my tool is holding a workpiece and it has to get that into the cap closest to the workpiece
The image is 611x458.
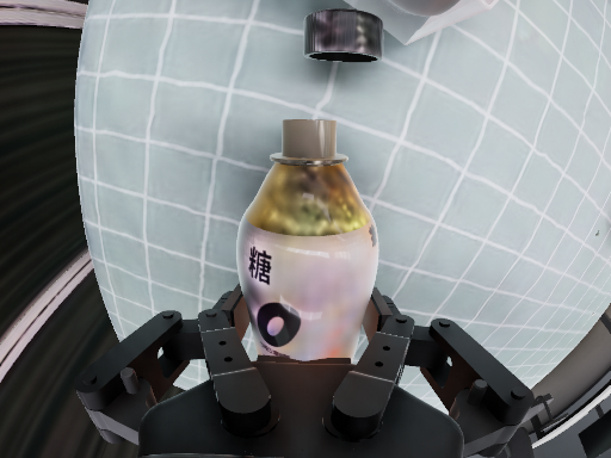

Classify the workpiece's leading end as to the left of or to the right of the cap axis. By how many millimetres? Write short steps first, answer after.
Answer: Leading end at (309, 119), cap at (343, 57)
Gap along the axis ≈ 26.6 mm
Pushed straight in, it lands at (309, 55)
Its miss has a component of 33.7 px to the left
Scale that way ≈ 2.55 px/mm
Offset = 33.7 / 2.55 = 13.2 mm
So: 13.2 mm left

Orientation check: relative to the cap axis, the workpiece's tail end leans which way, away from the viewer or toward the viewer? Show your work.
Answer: If it were straight, the workpiece would be seen about 96° from end-on
It's seen about 89° from end-on
Its tail end leans 96 - 89 = 7° toward the viewer, so its leading end points away from the viewer
So: Toward

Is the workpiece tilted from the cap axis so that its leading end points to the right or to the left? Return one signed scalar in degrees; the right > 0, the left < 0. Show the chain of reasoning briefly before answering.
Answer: Leading end at (309, 119)
50 mm back along its center line: (308, 234)
If it were straight, that would be at (308, 228)
The difference has a component of 0.7 px to the right
At about 2.18 px/mm, that's 0.7 / 2.18 = 0.3 mm
Its tail end leans asin(0.3 / 50) = 0° that way
So: 0

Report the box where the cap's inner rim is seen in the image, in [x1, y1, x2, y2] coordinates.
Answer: [308, 52, 377, 61]

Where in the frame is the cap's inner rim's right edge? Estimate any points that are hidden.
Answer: (377, 59)

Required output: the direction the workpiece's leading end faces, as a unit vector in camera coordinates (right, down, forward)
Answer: [0.00, -0.92, -0.39]
